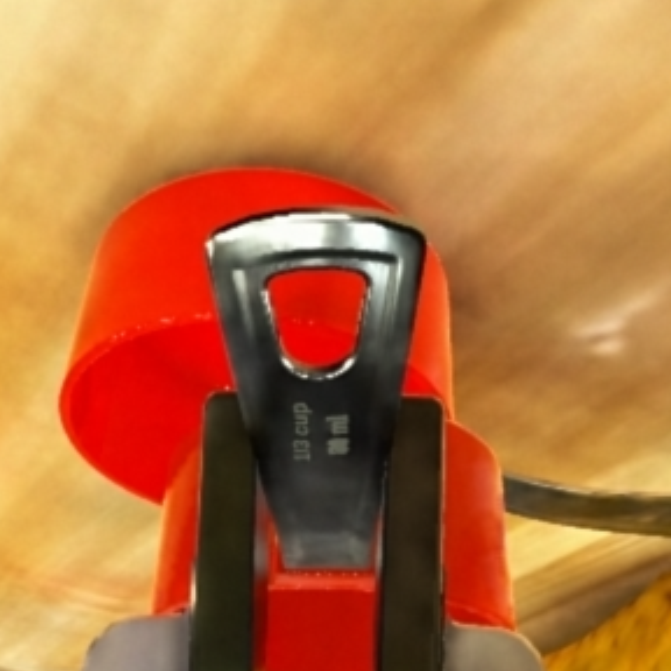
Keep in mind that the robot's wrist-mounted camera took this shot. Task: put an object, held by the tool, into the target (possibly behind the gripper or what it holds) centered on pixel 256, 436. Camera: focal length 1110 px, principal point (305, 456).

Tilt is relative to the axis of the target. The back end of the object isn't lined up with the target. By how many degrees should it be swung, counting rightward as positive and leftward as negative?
-2°
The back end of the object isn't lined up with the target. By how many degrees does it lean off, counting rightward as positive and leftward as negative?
+2°
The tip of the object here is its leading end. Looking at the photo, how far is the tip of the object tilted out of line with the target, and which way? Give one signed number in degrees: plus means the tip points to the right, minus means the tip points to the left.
-2°
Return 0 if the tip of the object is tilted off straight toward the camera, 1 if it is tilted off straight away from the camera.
0
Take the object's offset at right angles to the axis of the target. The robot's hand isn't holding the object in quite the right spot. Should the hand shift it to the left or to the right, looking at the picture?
It should shift it to the left.
